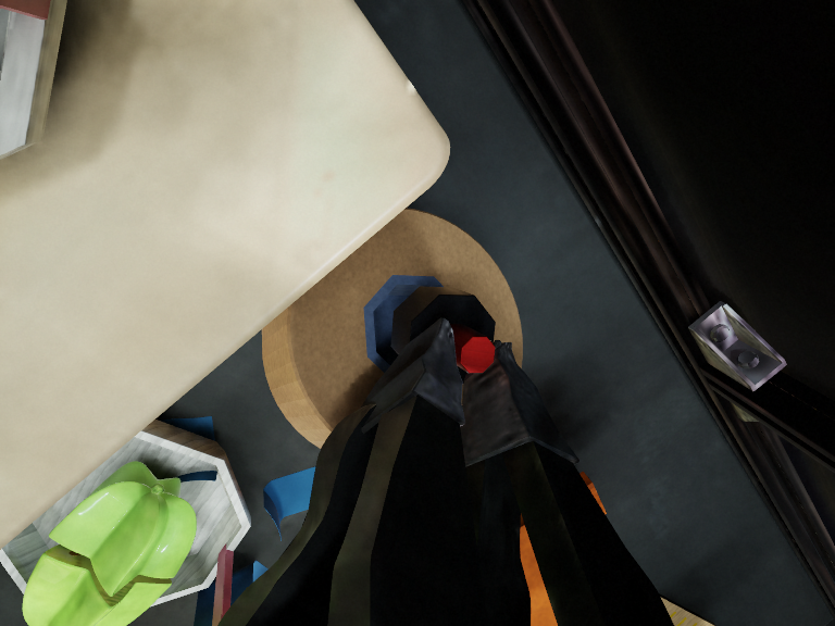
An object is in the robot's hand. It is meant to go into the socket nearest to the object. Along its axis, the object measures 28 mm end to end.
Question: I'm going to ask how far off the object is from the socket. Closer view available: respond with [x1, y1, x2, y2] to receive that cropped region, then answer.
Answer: [350, 230, 530, 410]
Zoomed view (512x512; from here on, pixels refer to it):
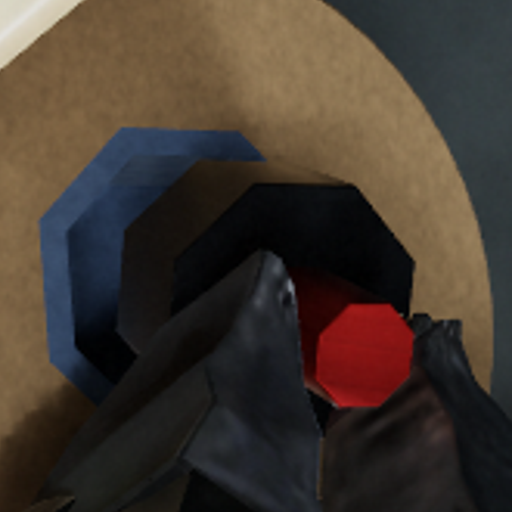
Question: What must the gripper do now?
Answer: Swing the object's rear end 19.4° up in the image and 13.2° away from the camera, pivoting on its leading end. Then push it straight in.
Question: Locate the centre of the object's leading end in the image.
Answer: [233, 280]
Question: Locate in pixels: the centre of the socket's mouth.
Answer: [196, 287]
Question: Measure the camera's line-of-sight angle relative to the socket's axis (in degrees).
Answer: 29.2°
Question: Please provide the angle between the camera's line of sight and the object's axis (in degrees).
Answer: 26.0°
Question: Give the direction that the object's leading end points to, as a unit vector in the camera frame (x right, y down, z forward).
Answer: [-0.36, -0.19, 0.92]
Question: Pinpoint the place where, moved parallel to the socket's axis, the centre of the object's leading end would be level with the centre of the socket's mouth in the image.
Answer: [199, 293]
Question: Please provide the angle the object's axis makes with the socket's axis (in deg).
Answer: 23.3°
